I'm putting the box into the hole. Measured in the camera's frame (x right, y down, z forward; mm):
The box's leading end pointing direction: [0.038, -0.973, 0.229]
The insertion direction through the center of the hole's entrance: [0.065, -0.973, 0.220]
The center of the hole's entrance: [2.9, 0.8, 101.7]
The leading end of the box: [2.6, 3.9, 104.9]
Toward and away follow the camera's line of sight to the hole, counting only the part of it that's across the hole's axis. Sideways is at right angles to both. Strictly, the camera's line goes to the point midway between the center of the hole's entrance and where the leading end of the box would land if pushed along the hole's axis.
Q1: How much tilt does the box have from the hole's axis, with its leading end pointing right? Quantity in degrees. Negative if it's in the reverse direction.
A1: -2
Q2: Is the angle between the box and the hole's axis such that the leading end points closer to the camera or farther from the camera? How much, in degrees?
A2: farther, 1°
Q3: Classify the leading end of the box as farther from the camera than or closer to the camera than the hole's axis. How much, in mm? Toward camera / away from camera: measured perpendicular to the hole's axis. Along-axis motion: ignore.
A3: farther, 4 mm
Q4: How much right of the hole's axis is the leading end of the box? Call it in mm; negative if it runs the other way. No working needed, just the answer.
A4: 0
